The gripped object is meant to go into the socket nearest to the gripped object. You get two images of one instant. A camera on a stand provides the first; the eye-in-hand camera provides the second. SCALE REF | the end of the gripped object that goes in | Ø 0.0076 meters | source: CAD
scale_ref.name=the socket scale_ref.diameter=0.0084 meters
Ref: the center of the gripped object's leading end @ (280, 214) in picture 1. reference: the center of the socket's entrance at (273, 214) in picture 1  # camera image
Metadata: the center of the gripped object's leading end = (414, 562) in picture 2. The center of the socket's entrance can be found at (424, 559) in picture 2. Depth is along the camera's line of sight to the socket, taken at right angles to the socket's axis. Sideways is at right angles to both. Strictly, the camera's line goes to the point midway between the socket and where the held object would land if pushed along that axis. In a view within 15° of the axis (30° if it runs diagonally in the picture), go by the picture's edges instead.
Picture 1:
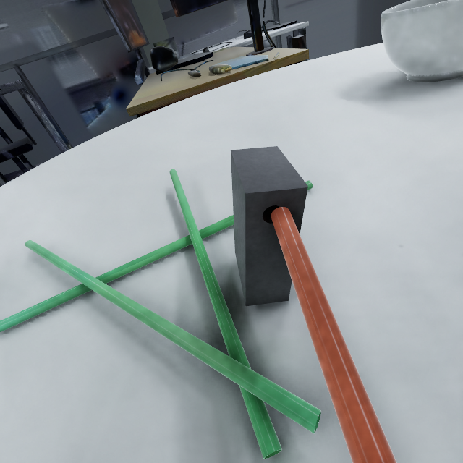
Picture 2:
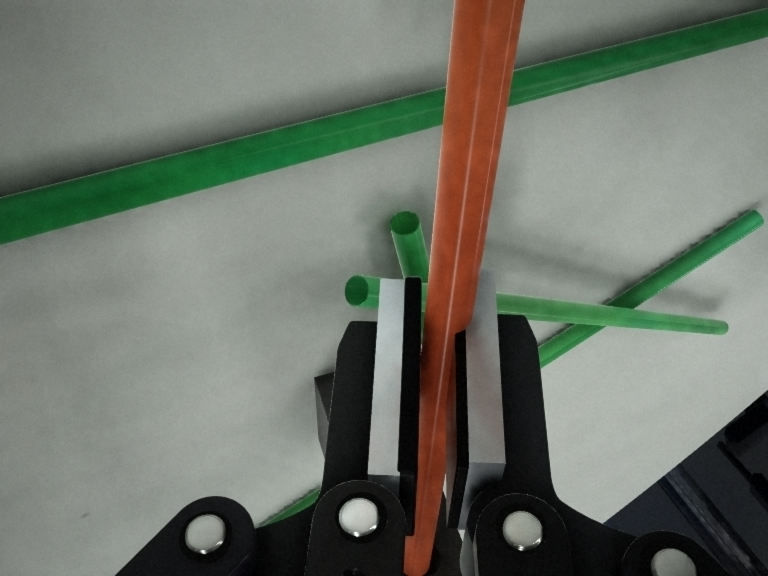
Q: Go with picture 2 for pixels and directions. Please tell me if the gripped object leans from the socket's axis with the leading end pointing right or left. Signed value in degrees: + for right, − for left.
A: 2
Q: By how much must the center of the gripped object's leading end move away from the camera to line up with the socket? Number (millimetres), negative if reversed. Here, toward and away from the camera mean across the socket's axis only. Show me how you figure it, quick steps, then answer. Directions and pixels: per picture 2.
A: Picture 2: leading end at (414, 562), socket at (424, 559)
Picture 1: leading end at (280, 214), socket at (273, 214)
Let g be the gap along the axis, d the offset away from picture 2's camera, and s the offset to the right in picture 2
s ≈ -2.1 mm
In picture 2 it looks -1.5 mm out along the axis: 0.29 g + 0.96 d + 0.02 s = -1.5
In picture 1 it looks 1.1 mm out along the axis: 0.62 g + 0.43 d - 0.66 s = 1.1
Solving: g = 0.7 mm, d = -1.7 mm
So: 1.7
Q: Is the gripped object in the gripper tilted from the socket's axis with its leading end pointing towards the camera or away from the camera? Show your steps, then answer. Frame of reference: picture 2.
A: If it were straight, the gripped object would be seen about 17° from end-on
It's seen about 22° from end-on
Its back end leans 22 - 17 = 5° away from the camera, so its leading end points towards the camera
So: towards
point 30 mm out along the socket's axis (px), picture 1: (298, 271)
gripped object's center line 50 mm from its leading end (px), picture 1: (330, 345)
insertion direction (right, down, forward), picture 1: [-0.12, -0.62, 0.78]
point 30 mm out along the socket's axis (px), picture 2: (434, 519)
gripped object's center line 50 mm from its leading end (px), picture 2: (427, 465)
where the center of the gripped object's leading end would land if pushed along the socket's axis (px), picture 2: (414, 563)
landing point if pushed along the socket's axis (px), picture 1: (279, 213)
